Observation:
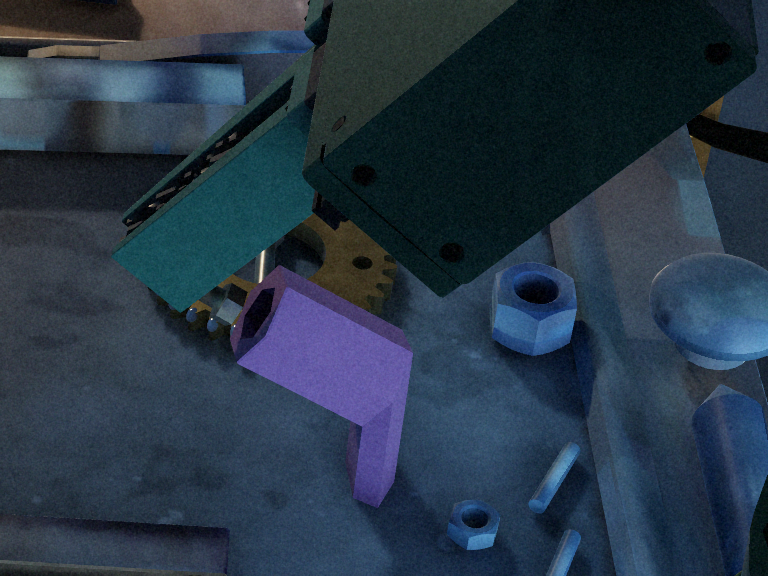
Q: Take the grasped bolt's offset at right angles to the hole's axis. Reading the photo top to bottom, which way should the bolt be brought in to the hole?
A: Toward the top

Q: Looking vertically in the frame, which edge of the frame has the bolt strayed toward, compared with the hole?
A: The bottom edge

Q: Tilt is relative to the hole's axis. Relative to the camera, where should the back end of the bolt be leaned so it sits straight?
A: Toward the camera

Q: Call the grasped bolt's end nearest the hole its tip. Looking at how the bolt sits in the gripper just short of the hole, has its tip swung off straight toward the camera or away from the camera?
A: Its tip has swung 5° toward the camera.

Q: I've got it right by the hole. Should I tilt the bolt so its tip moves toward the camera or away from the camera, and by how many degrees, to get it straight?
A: Tip away from the camera, 5°

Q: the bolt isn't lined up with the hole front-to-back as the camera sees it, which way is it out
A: back, away from the camera

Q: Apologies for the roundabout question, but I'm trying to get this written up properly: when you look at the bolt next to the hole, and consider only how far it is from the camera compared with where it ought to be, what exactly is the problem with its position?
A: It's too far from the camera
